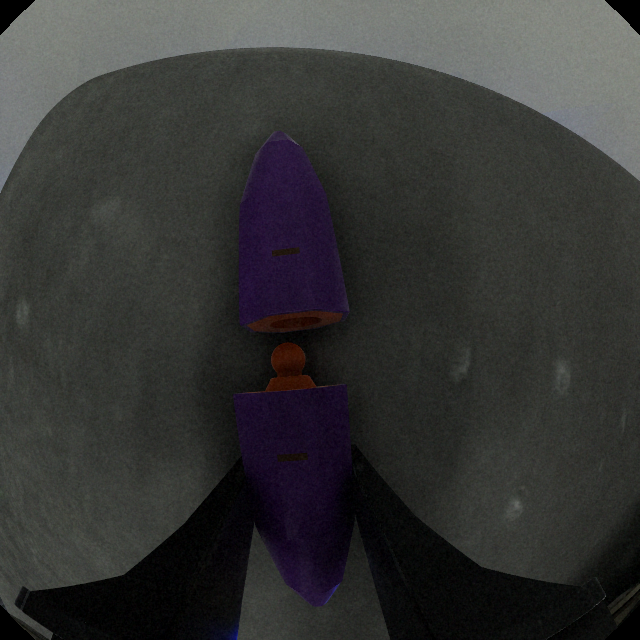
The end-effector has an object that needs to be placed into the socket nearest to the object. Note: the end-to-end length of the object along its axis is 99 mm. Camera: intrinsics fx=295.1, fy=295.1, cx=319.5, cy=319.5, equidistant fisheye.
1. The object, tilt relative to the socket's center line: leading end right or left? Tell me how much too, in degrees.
right, 1 degree
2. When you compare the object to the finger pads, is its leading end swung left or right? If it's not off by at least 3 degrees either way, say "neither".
neither
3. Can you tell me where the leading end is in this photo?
[286, 342]
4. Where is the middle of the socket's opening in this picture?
[295, 322]
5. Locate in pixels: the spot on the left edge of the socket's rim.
[270, 325]
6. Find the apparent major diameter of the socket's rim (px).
51 px
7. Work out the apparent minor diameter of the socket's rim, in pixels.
9 px
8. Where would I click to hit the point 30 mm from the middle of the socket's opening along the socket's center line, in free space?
[307, 414]
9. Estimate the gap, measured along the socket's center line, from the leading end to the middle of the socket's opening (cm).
0.62 cm
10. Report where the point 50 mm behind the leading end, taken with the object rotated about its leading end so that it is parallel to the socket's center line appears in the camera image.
[306, 491]
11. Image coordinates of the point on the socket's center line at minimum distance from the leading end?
[298, 341]
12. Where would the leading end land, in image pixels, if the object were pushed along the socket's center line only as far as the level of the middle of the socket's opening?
[284, 323]
